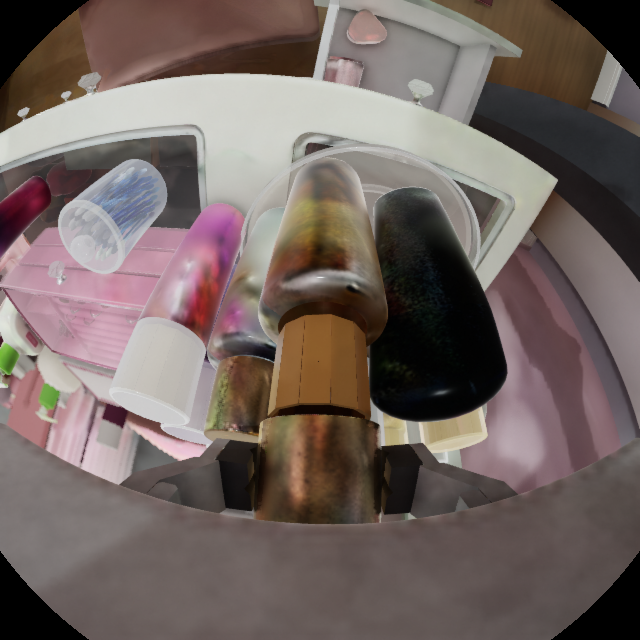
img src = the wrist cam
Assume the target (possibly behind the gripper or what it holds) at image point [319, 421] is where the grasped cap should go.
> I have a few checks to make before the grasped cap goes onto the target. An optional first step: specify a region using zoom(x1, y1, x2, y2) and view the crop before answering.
zoom(220, 380, 400, 560)
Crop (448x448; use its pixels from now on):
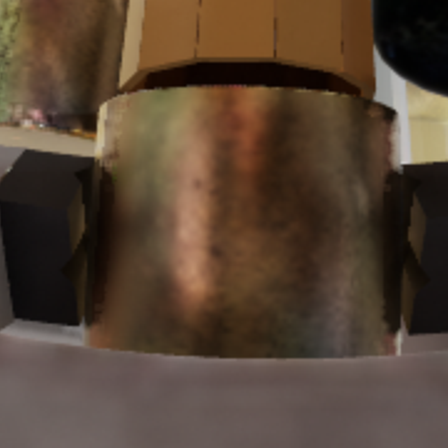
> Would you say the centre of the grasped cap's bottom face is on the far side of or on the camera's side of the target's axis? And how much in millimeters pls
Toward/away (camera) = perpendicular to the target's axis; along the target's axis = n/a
2 mm to the far side
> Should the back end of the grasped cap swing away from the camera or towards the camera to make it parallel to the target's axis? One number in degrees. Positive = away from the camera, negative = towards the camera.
-4.6
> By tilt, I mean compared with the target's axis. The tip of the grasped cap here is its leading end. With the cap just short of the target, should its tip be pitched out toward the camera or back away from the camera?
Back away from the camera
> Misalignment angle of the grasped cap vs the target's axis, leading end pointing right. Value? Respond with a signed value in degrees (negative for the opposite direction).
0.4
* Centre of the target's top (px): (248, 103)
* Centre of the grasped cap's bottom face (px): (249, 122)
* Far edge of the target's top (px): (247, 136)
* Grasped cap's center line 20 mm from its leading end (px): (245, 268)
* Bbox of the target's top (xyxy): [120, 57, 375, 135]
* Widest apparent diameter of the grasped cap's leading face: 300 px
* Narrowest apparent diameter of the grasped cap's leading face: 61 px
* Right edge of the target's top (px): (376, 103)
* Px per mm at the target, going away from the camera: 2.2
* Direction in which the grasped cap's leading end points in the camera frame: [0.03, -0.82, 0.57]
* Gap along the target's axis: 2 mm
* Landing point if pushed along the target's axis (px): (250, 107)
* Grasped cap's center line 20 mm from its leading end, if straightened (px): (246, 268)
